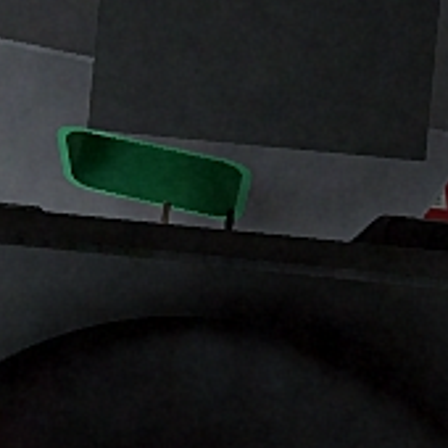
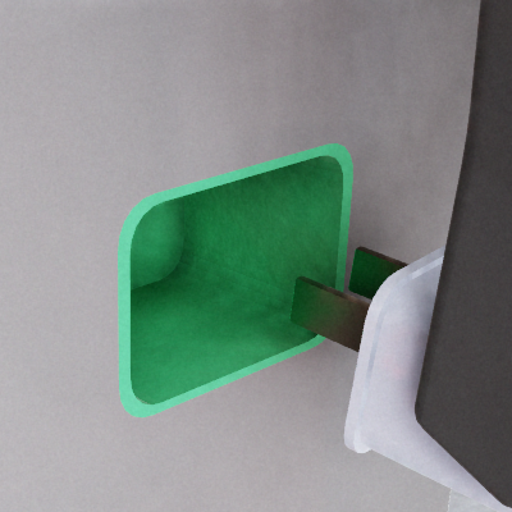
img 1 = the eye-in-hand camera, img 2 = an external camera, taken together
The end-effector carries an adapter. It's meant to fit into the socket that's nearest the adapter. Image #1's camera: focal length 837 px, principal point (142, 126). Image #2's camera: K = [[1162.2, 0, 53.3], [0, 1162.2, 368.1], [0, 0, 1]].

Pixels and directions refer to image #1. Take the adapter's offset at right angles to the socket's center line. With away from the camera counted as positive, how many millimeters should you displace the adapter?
-1 mm

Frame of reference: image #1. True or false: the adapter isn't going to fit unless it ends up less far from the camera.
True

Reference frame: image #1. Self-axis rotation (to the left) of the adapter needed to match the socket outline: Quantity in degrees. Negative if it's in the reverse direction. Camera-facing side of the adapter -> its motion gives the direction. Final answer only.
-0.5

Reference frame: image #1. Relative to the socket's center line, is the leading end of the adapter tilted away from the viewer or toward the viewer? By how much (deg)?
5.5 degrees toward

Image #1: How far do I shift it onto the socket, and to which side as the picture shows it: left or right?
11 mm to the left

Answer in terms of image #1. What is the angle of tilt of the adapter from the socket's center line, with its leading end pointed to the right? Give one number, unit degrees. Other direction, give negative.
-7.0

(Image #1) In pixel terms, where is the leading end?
(198, 209)

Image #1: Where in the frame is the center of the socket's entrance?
(152, 175)

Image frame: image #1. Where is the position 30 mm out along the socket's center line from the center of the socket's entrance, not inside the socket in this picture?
(115, 311)

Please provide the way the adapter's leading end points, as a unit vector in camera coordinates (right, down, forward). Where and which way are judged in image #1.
[0.13, -0.91, 0.40]

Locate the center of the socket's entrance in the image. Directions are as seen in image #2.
(241, 278)

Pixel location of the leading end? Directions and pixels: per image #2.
(324, 282)

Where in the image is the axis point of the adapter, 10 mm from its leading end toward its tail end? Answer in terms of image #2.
(393, 310)

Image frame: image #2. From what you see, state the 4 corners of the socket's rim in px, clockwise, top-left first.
(129, 211), (346, 148), (331, 331), (130, 415)

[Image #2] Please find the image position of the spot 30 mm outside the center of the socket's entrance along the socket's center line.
(447, 357)

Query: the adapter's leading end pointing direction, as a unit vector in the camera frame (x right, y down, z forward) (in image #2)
[-0.69, -0.39, 0.60]

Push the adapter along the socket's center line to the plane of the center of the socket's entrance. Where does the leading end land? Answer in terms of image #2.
(300, 273)

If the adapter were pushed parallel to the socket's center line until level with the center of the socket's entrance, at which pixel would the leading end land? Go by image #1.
(202, 192)
